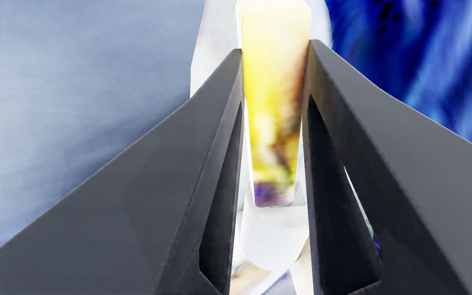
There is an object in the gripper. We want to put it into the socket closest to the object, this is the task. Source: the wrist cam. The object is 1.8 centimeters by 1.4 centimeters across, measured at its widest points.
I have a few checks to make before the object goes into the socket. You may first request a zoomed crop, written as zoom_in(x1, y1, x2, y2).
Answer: zoom_in(140, 40, 360, 260)
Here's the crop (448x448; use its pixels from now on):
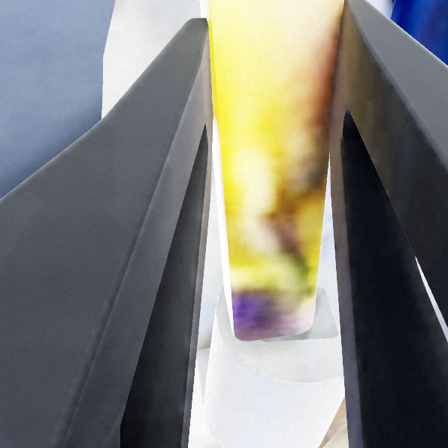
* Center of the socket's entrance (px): [293, 313]
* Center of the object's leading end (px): [267, 314]
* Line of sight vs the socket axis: 37.0 degrees
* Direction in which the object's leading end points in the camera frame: [0.09, 0.71, 0.70]
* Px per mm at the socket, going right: 4.0
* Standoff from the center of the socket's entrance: 10.7 mm
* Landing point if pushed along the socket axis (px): [261, 340]
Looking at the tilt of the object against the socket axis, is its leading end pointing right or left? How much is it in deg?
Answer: 7.8 degrees right
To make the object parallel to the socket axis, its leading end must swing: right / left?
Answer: Left
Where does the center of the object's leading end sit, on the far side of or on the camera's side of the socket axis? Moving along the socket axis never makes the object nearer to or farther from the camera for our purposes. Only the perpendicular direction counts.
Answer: Camera's side
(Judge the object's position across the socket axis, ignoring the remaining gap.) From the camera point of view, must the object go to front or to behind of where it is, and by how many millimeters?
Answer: To behind, 10.6 mm
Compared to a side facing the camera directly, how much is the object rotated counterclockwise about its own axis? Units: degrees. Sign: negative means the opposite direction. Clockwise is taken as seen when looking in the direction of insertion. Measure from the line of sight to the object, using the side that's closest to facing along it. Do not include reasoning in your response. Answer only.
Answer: 11.3
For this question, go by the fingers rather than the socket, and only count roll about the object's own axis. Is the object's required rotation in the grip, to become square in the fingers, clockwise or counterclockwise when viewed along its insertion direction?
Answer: Clockwise
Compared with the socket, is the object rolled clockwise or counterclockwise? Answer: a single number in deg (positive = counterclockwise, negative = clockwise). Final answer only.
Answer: 0.7
